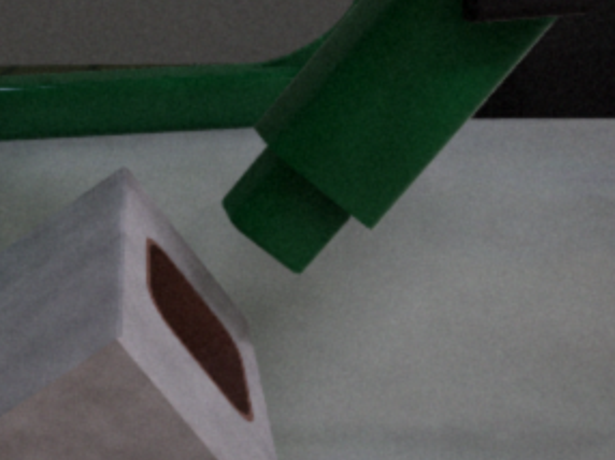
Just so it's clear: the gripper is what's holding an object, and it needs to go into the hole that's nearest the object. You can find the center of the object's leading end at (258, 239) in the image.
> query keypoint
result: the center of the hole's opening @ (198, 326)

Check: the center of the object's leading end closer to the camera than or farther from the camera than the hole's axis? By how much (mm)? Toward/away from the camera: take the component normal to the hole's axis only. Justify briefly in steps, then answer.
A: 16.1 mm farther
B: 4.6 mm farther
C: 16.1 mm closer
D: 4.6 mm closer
Leading end at (258, 239), hole at (198, 326)
Gap along the axis ≈ 13.6 mm
Pushed straight in, it lands at (194, 281)
Its miss has a component of 21.2 px farther from the camera
Scale that way ≈ 1.32 px/mm
Offset = 21.2 / 1.32 = 16.1 mm
Answer: A

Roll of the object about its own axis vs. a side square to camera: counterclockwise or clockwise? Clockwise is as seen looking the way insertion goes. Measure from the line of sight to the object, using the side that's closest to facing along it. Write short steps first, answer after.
Across its leading end, its midline runs from (223, 211) to (293, 266)
Square to the camera, that would run from (222, 208) to (294, 269)
So it's rolled about 20° counterclockwise
Answer: counterclockwise

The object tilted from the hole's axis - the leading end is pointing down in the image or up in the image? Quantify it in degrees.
down, 16°

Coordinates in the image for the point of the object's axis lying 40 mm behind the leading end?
(411, 59)

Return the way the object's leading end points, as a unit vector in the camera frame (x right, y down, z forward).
[-0.63, 0.77, 0.13]

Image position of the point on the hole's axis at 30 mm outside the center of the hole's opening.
(355, 222)
